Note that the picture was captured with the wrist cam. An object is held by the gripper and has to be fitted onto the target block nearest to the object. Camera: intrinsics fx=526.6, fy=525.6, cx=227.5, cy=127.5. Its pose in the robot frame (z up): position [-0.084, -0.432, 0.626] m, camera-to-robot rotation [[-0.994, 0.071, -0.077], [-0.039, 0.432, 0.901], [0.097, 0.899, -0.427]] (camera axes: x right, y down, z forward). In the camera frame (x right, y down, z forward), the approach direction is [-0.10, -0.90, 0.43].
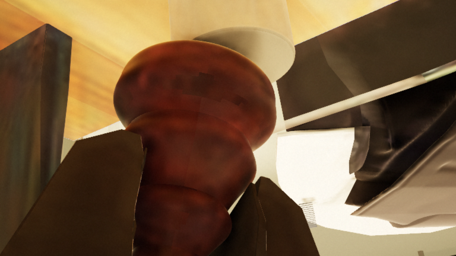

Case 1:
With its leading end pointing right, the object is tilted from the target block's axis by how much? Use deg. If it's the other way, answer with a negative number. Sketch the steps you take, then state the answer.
Leading end at (200, 81)
30 mm back along its center line: (176, 212)
If it were straight, that would be at (212, 218)
The difference has a component of 34.5 px left
At about 5.38 px/mm, that's 34.5 / 5.38 = 6.4 mm
Its back end leans asin(6.4 / 30) = 12° that way, so its leading end points right
=> 12

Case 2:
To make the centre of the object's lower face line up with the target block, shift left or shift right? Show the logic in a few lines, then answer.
Leading end at (200, 81), target block at (234, 65)
Gap along the axis ≈ 7.3 mm
Pushed straight on, it lands at (198, 53)
Its miss has a component of 34.8 px left
Scale that way ≈ 4.45 px/mm
Offset = 34.8 / 4.45 = 7.8 mm
=> right

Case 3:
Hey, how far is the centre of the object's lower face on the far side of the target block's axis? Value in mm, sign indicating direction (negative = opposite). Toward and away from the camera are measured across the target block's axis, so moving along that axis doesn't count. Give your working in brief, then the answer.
Leading end at (200, 81), target block at (234, 65)
Gap along the axis ≈ 7.3 mm
Pushed straight on, it lands at (198, 53)
Its miss has a component of 16.3 px closer to the camera
Scale that way ≈ 2.42 px/mm
Offset = 16.3 / 2.42 = 6.7 mm
=> -6.7

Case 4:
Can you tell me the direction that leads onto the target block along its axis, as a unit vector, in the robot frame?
[0.00, 0.00, -1.00]

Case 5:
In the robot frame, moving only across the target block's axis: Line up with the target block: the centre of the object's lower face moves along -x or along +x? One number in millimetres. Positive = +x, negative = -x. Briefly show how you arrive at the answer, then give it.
Move right ≈ 7.8 mm, along [-1.00, -0.08, 0.00]
Move farther from the camera ≈ 6.7 mm, along [-0.08, 1.00, 0.00]
x: 7.8 × -1.0 + 6.7 × -0.08 = -8.3 mm
=> -8.3

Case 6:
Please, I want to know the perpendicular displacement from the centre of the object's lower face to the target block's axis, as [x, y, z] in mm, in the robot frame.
[-8.3, 6.1, 0.0]

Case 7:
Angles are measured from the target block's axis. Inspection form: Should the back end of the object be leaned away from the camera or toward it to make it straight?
The back end should be leaned 7° away from the camera.

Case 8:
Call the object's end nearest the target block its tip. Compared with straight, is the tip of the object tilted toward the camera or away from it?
The tip is tilted 7° away from the camera.

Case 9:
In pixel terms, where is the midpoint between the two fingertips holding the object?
(182, 190)

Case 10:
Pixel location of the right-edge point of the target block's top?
(296, 59)

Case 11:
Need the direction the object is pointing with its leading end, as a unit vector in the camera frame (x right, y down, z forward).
[0.12, -0.85, 0.52]

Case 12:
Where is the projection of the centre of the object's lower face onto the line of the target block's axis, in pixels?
(237, 93)

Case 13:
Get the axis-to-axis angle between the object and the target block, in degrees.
14
